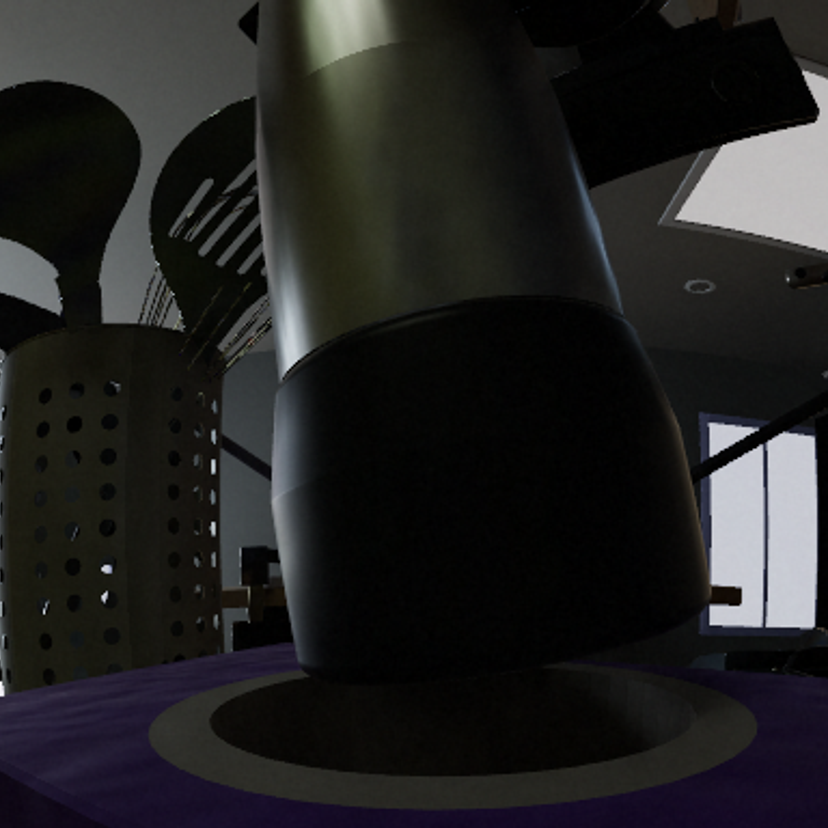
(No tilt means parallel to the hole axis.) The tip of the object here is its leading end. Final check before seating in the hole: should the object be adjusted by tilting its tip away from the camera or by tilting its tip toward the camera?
It should be adjusted by tilting its tip 4° toward the camera.

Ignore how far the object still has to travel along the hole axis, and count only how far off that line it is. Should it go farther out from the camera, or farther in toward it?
Farther in toward the camera, 7 mm.

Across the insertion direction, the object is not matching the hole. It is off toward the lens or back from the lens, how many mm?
Back from the lens, 7 mm.

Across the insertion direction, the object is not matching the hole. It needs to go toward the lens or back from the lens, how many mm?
Toward the lens, 7 mm.

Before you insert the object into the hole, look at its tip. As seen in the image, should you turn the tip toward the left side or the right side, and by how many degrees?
The left side, 10 degrees

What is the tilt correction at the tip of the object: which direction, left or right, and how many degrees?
Left, 10°

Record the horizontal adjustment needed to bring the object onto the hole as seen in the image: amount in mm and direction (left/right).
6 mm left

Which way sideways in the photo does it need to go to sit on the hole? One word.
left
